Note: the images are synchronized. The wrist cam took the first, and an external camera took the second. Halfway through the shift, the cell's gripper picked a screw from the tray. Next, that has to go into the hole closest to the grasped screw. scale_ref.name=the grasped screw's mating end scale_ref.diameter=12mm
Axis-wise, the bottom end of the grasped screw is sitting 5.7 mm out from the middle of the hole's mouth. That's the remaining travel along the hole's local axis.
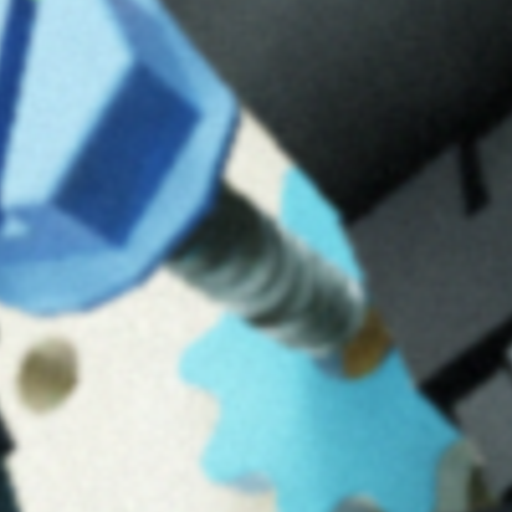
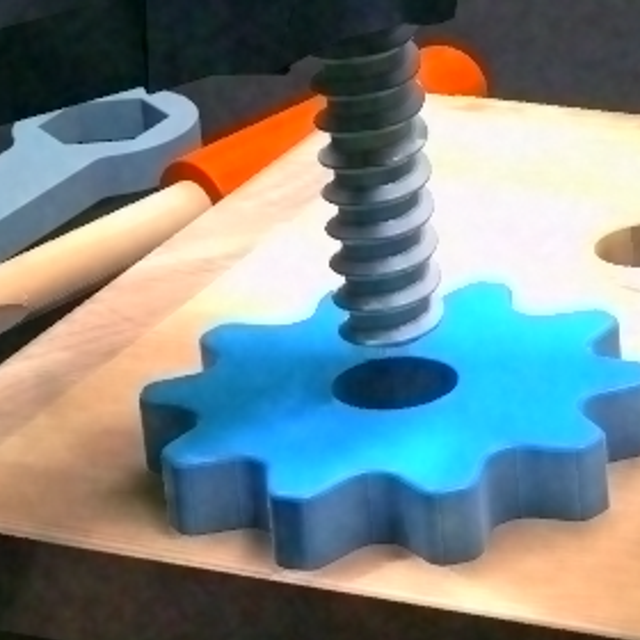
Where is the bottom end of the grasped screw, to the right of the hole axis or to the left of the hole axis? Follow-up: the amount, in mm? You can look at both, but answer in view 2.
0.1 mm right
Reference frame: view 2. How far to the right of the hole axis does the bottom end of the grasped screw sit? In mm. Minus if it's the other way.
0.1
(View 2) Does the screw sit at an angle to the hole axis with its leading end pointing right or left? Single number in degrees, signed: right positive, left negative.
0.4
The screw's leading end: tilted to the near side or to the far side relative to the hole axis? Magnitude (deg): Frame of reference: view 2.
3.5 degrees to the far side
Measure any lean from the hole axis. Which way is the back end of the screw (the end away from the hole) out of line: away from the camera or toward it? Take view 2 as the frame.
Toward it
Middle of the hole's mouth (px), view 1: (353, 329)
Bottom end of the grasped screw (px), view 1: (329, 315)
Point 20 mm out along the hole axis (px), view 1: (263, 277)
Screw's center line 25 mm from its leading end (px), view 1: (218, 237)
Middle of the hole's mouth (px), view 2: (394, 382)
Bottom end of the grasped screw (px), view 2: (390, 332)
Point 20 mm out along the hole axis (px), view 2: (378, 204)
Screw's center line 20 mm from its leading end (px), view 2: (373, 157)
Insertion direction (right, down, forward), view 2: [0.09, 0.88, 0.47]
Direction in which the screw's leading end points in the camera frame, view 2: [0.09, 0.85, 0.52]
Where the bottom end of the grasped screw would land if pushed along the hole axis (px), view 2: (395, 382)
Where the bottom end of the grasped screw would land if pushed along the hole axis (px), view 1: (353, 328)
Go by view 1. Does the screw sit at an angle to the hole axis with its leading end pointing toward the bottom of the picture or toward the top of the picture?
Down
